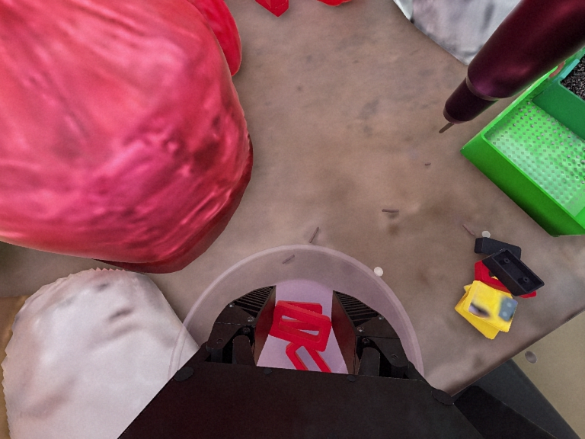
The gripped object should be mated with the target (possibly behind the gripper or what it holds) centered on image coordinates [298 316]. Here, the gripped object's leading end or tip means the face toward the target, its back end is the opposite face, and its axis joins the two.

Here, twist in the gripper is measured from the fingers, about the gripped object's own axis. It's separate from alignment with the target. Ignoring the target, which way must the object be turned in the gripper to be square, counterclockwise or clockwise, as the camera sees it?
It must be turned counterclockwise in the gripper.
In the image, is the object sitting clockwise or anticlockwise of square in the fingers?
clockwise
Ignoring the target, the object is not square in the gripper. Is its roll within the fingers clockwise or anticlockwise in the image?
Clockwise
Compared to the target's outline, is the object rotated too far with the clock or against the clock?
with
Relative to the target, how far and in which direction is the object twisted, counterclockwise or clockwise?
It's twisted 12.6° clockwise.
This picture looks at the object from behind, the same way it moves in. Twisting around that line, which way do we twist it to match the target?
Counterclockwise.
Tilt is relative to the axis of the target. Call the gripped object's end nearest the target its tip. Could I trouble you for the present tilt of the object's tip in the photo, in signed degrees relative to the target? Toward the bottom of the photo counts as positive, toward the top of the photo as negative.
-7.1°
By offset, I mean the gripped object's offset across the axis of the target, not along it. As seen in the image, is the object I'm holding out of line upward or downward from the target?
upward
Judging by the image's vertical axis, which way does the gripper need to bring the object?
Down
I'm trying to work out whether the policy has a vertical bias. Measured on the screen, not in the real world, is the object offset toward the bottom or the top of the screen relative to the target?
Top
